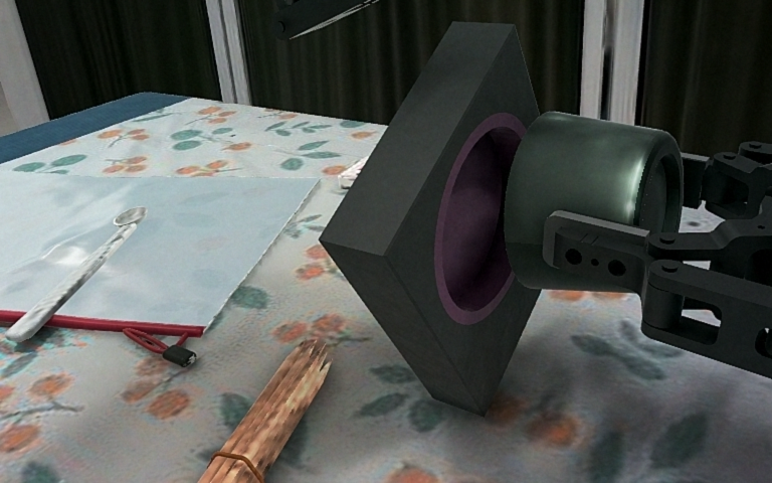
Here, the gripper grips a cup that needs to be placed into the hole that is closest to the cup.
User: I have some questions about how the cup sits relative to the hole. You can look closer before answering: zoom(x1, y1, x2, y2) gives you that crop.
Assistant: zoom(340, 0, 750, 410)
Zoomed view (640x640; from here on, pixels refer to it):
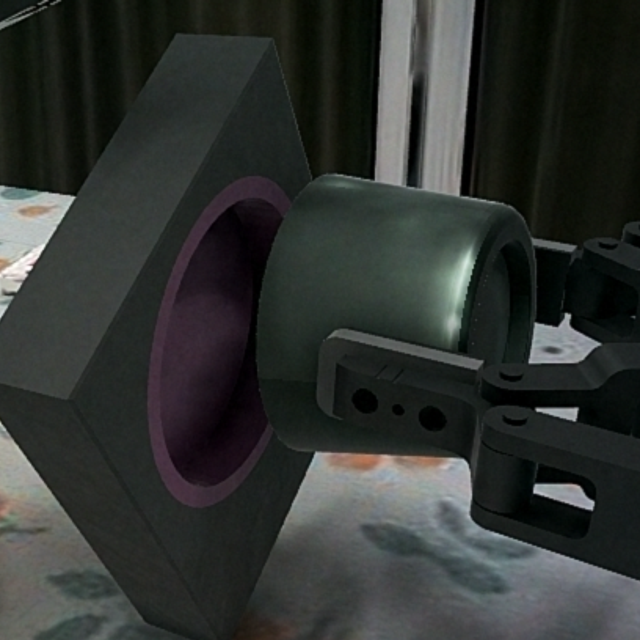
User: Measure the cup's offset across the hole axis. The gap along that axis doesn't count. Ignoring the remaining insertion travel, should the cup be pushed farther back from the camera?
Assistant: No.
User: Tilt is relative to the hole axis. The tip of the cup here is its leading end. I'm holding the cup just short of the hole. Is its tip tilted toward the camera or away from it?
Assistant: Away from the camera.
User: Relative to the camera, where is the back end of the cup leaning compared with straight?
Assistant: Toward the camera
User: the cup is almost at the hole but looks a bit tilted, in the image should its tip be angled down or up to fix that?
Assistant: its tip should be angled up.
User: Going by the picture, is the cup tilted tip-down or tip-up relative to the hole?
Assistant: tip-down
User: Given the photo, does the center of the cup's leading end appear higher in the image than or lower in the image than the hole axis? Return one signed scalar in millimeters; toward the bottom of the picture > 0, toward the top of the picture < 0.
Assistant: -13
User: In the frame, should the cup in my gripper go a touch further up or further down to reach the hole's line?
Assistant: down
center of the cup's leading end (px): (320, 314)
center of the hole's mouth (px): (235, 344)
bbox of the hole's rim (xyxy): [160, 197, 297, 487]
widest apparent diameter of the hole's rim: 294 px
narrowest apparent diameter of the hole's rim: 126 px
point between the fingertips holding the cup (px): (383, 309)
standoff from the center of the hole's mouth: 14 mm
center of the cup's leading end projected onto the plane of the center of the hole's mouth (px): (276, 306)
